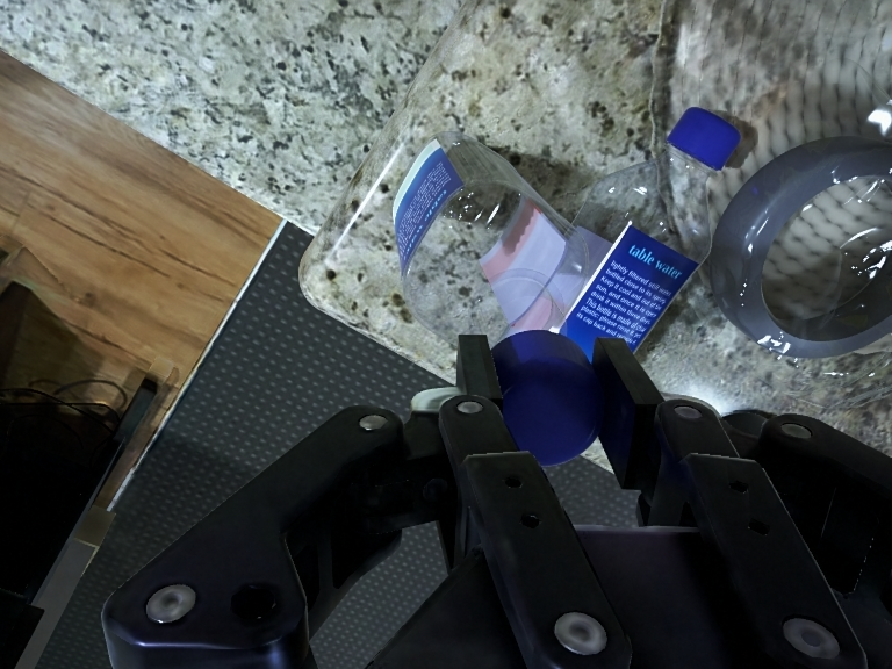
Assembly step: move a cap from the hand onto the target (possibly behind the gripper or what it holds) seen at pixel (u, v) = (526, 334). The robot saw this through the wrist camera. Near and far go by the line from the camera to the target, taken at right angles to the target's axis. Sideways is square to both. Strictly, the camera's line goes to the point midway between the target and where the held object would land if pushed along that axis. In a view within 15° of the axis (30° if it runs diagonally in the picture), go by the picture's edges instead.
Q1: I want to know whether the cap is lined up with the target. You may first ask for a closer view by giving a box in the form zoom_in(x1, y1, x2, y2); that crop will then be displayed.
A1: zoom_in(380, 250, 610, 480)
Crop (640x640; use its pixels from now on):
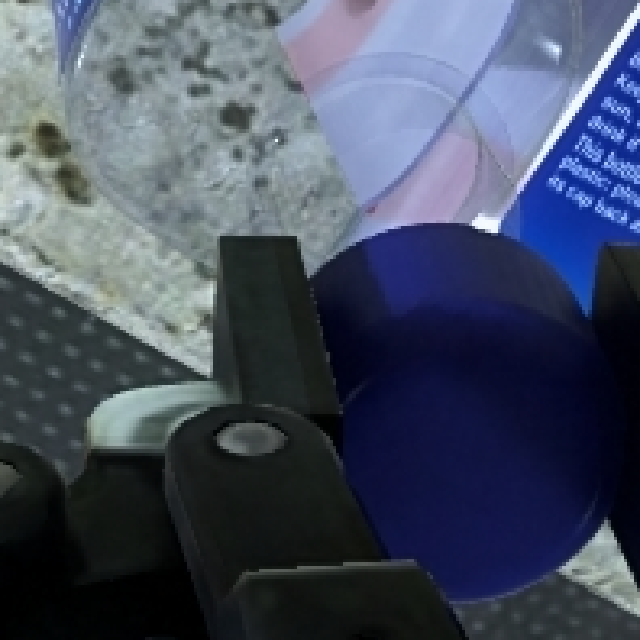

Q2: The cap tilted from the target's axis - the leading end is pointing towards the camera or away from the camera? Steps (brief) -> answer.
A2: Leading end at (428, 368)
20 mm back along its center line: (465, 478)
If it were straight, that would be at (484, 486)
The difference has a component of 15.1 px towards the camera
At about 9.26 px/mm, that's 15.1 / 9.26 = 1.6 mm
Its rear end leans asin(1.6 / 20) = 5° that way, so its leading end points away from the camera
Answer: Away

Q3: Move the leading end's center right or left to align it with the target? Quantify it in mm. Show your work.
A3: Leading end at (428, 368), target at (408, 236)
Gap along the axis ≈ 25.0 mm
Pushed straight on, it lands at (373, 251)
Its miss has a component of 37.6 px left
Scale that way ≈ 9.19 px/mm
Offset = 37.6 / 9.19 = 4.1 mm
Answer: Right, 4.1 mm

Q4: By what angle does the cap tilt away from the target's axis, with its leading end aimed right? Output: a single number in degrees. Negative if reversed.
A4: 3
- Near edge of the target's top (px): (362, 141)
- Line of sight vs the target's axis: 30°
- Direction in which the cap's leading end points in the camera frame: [-0.03, -0.40, 0.91]
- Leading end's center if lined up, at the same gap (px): (467, 351)
